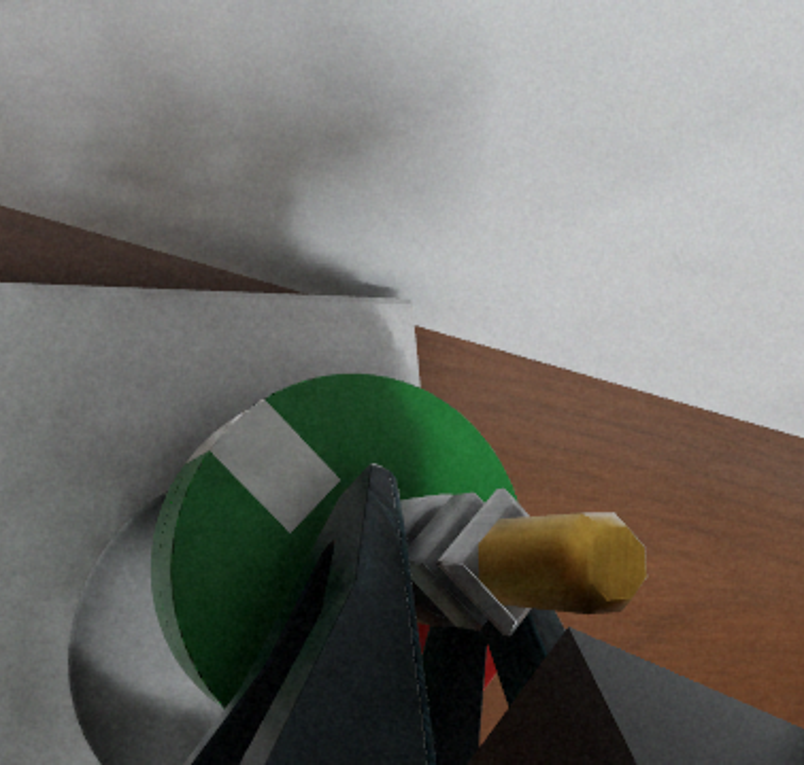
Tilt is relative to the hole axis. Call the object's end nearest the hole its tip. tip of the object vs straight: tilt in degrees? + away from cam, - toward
+8°
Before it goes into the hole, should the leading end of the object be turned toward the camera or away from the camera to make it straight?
toward
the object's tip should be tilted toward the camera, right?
yes
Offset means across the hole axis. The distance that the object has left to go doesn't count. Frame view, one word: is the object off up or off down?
up
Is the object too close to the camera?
No.
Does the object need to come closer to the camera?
Yes.
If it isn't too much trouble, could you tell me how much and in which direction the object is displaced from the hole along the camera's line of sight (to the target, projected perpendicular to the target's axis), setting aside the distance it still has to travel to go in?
7 mm away from the camera
